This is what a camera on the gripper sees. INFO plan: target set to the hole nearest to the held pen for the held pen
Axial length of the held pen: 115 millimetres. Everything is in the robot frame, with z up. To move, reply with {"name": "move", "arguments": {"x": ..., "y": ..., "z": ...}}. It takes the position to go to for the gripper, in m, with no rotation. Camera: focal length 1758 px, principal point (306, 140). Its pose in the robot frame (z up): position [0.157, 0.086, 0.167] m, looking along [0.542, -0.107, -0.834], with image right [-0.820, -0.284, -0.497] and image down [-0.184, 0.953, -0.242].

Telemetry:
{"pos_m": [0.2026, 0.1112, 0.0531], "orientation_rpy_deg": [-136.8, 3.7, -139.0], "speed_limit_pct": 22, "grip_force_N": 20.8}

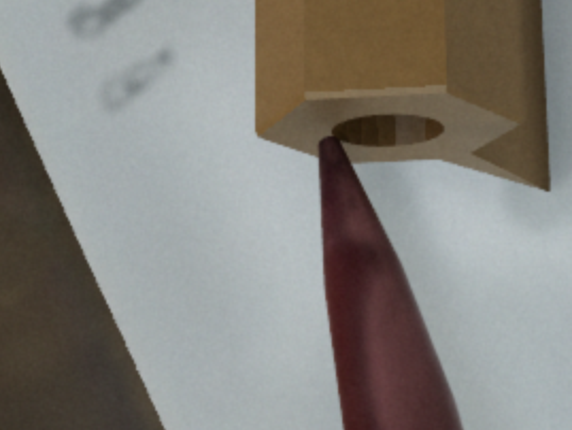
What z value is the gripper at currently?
0.0531 m
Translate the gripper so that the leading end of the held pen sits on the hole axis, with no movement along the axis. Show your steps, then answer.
Now at [0.2026, 0.1112, 0.0531]
Move by [-0.0033, -0.0012, -0.0050]
x: 0.2026 - 0.0033 = 0.1993
y: 0.1112 - 0.0012 = 0.1100
z: 0.0531 - 0.0050 = 0.0481
Answer: {"name": "move", "arguments": {"x": 0.1993, "y": 0.1100, "z": 0.0481}}
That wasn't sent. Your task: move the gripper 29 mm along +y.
{"name": "move", "arguments": {"x": 0.2026, "y": 0.1402, "z": 0.0531}}
